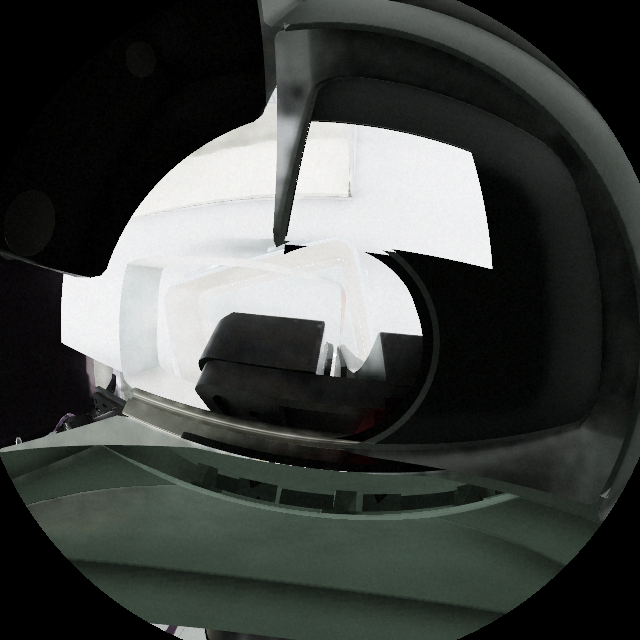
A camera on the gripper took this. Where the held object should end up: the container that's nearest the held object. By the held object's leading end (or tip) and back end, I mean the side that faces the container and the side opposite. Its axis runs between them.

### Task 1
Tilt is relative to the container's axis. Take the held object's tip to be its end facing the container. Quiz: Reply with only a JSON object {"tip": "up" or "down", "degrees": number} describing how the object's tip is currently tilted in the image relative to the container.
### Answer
{"tip": "up", "degrees": 2}

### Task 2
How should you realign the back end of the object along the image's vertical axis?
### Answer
Tilt it up

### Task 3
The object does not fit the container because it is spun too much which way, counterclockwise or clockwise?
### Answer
clockwise

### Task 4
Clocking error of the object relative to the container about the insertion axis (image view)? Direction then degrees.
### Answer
CW 19 deg

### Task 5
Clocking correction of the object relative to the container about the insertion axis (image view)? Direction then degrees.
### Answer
CCW 19 deg

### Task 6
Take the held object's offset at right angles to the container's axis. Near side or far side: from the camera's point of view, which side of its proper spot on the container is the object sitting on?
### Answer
Far side

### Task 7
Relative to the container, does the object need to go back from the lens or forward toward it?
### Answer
Forward toward the lens, 18.1 mm.
